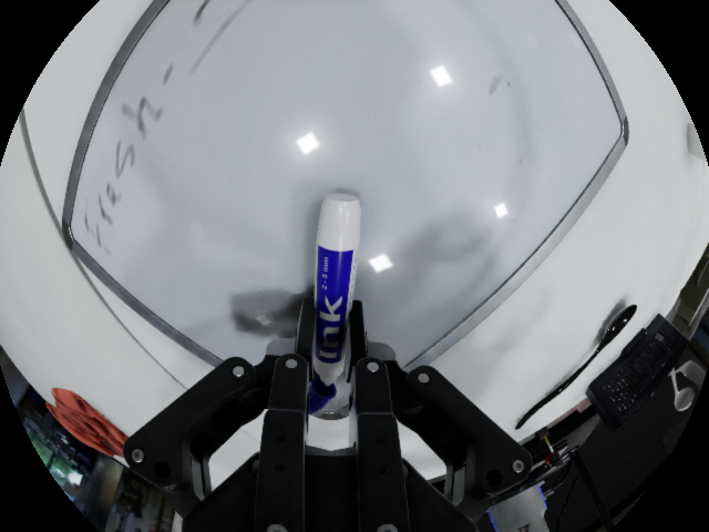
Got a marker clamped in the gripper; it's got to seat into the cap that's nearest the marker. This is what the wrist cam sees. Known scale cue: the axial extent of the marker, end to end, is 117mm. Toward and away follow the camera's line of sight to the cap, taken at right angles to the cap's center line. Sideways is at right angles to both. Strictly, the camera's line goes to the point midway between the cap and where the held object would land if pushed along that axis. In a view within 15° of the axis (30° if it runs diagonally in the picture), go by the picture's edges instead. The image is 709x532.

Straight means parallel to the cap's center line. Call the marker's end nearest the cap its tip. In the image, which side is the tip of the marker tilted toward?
Right
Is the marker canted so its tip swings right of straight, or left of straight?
Right
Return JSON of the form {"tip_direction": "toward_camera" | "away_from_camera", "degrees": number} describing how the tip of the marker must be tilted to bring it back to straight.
{"tip_direction": "toward_camera", "degrees": 17}
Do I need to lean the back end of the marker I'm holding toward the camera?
No.
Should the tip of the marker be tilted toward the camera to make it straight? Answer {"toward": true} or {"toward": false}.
{"toward": true}
